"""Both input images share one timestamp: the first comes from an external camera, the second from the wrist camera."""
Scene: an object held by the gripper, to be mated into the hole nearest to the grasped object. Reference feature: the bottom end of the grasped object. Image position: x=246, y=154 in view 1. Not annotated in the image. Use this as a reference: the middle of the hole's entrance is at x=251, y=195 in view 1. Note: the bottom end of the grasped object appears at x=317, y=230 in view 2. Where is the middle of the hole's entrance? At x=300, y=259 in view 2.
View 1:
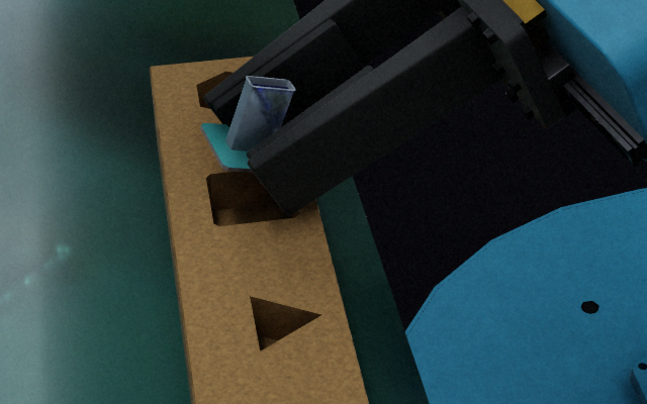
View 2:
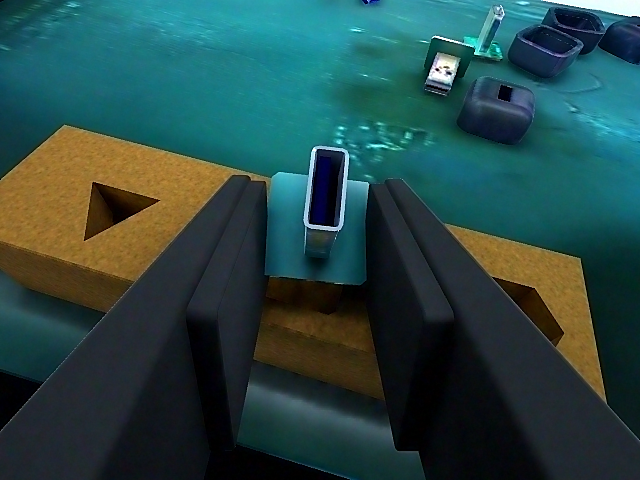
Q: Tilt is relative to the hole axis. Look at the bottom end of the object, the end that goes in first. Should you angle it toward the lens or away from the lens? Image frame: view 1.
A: away

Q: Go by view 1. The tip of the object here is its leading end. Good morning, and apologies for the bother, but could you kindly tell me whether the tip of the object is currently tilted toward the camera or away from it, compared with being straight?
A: Toward

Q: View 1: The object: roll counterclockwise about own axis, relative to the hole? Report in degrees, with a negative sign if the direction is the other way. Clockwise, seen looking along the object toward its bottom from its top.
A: 11

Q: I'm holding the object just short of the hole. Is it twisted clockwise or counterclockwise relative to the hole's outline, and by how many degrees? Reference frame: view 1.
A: Counterclockwise, 11 degrees.

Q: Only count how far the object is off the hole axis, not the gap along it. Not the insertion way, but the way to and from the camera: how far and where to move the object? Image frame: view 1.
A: 3.1 mm closer to the camera

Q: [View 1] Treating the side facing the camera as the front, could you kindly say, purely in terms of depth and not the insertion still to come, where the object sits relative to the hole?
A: Behind it

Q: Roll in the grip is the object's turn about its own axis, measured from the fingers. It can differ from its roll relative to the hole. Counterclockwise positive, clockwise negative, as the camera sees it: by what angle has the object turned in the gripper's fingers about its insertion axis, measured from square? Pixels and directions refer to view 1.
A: -5°

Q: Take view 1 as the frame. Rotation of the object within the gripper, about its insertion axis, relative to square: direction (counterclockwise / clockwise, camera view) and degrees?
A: clockwise, 5°

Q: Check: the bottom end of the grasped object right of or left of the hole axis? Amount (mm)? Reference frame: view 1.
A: Left, 0.9 mm

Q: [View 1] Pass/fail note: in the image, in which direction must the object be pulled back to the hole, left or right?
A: Right
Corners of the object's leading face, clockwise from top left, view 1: x=197, y=129, x=269, y=135, x=296, y=179, x=221, y=174
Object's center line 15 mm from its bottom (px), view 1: x=262, y=108
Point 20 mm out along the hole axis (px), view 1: x=249, y=138
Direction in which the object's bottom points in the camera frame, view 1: [-0.31, 0.81, 0.50]
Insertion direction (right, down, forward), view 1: [0.00, 0.76, 0.64]
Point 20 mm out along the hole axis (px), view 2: x=303, y=204
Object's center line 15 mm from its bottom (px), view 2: x=321, y=204
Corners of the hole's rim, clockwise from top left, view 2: x=272, y=211, x=357, y=234, x=334, y=316, x=235, y=287
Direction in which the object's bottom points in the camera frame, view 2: [-0.06, 0.26, 0.96]
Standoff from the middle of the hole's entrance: 12.3 mm
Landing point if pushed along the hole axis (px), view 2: x=314, y=260
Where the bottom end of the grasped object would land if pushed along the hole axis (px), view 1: x=248, y=188
